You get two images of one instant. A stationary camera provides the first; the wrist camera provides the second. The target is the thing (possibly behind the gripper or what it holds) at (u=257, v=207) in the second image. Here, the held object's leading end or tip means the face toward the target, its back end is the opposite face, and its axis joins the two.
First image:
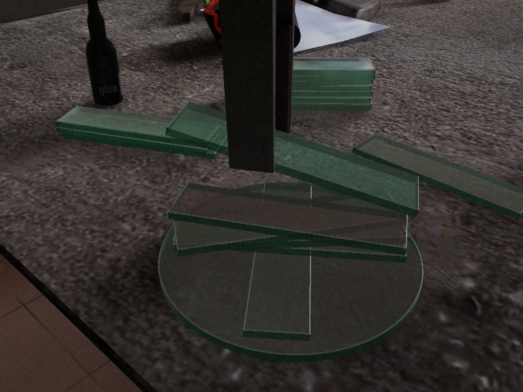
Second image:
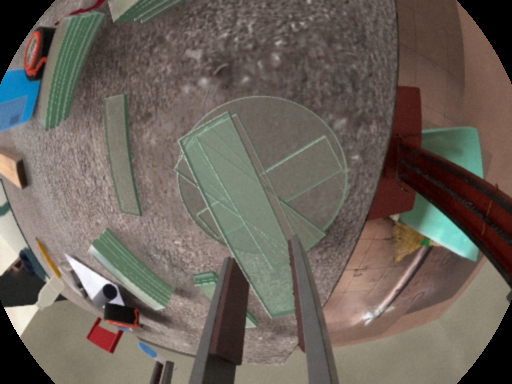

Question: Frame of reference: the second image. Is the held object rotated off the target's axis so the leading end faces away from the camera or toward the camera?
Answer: away
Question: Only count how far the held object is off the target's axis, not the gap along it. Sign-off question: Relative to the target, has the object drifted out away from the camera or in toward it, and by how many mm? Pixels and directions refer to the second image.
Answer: In toward the camera, 2 mm
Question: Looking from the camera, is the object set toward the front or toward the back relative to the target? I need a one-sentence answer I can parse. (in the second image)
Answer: It is set toward the front.
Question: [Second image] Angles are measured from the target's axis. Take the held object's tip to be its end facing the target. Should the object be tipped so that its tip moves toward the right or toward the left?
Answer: Its tip should move toward the left.
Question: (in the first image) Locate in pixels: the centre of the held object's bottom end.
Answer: (294, 159)
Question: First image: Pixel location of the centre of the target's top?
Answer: (288, 212)
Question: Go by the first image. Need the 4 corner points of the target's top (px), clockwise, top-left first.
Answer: (188, 182), (408, 212), (407, 247), (168, 212)
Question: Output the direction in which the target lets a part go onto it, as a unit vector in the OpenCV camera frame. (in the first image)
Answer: [0.00, 0.83, 0.55]
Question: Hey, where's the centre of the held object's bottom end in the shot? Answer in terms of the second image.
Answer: (254, 233)
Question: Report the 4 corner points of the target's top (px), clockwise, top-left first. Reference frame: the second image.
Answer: (193, 136), (235, 113), (305, 258), (272, 268)
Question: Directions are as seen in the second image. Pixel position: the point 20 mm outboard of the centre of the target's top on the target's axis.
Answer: (255, 224)
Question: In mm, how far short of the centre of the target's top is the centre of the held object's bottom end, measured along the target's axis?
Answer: 32 mm
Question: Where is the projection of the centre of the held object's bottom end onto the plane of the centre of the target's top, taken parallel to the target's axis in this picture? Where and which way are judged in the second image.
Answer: (257, 203)
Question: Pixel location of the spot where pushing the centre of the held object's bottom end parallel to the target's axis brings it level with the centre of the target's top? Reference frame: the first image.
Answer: (292, 214)
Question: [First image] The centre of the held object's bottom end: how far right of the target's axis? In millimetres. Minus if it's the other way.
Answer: 2
